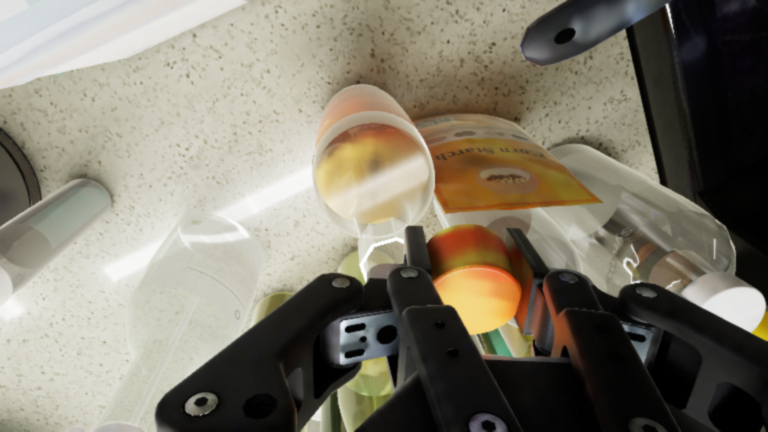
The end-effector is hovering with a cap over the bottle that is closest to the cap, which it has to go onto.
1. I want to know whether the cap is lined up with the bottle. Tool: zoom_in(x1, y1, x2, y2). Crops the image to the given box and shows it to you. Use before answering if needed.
zoom_in(270, 80, 550, 360)
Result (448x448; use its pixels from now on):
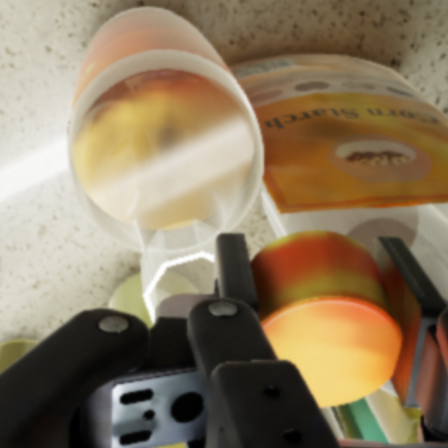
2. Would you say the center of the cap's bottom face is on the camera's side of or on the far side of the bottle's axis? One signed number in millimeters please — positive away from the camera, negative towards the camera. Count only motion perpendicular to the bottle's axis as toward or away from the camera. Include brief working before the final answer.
Leading end at (309, 283), bottle at (196, 298)
Gap along the axis ≈ 12.0 mm
Pushed straight on, it lands at (297, 258)
Its miss has a component of 4.5 px towards the camera
Scale that way ≈ 3.6 px/mm
Offset = 4.5 / 3.6 = 1.2 mm
Final answer: -1.2
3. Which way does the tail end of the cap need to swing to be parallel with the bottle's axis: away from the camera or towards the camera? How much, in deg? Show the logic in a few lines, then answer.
If it were straight, the cap would be seen about 33° from end-on
It's seen about 41° from end-on
Its tail end leans 41 - 33 = 8° away from the camera, so its leading end points towards the camera
Final answer: Towards, 8 degrees
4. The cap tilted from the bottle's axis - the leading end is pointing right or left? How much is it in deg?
Right, 9 degrees
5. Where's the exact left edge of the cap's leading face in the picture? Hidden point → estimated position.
(243, 298)
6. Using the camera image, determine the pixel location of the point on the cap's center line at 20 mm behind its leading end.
(322, 347)
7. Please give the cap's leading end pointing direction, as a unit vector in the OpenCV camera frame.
[0.02, -0.58, 0.82]
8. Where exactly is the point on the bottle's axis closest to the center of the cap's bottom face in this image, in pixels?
(201, 325)
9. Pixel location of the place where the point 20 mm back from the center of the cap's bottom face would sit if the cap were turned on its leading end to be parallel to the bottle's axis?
(335, 332)
